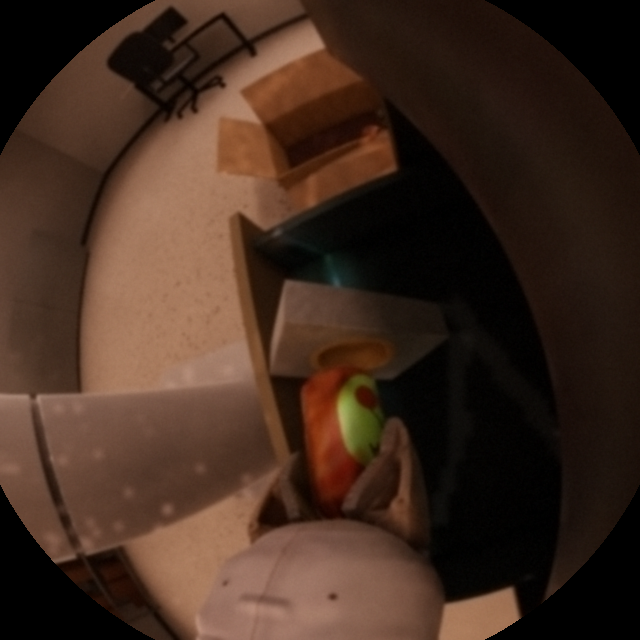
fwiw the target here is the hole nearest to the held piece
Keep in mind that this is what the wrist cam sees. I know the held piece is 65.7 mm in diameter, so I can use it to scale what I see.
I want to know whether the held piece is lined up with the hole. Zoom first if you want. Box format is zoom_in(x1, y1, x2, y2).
zoom_in(220, 290, 460, 530)
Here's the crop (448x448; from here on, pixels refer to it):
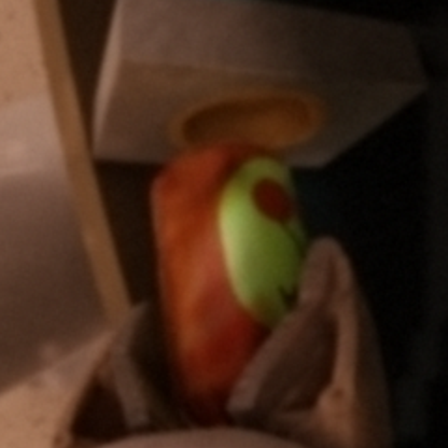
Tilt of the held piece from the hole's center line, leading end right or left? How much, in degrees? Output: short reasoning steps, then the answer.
Leading end at x=217, y=168
50 mm back along its center line: x=235, y=264
If it were straight, that would be at x=225, y=270
The difference has a component of 11.0 px right
At about 2.29 px/mm, that's 11.0 / 2.29 = 4.8 mm
Its rear end leans asin(4.8 / 50) = 6° that way, so its leading end points left
So: 6° left
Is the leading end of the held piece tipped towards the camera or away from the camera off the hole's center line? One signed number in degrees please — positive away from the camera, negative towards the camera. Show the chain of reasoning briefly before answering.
If it were straight, the held piece would be seen about 71° from end-on
It's seen about 59° from end-on
Its rear end leans 71 - 59 = 12° towards the camera, so its leading end points away from the camera
So: +12
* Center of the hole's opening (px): x=248, y=128
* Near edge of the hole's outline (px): x=248, y=97
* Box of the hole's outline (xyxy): [180, 95, 316, 152]
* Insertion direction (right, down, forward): [-0.05, -0.84, 0.54]
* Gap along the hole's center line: 17.4 mm
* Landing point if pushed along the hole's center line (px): x=214, y=135
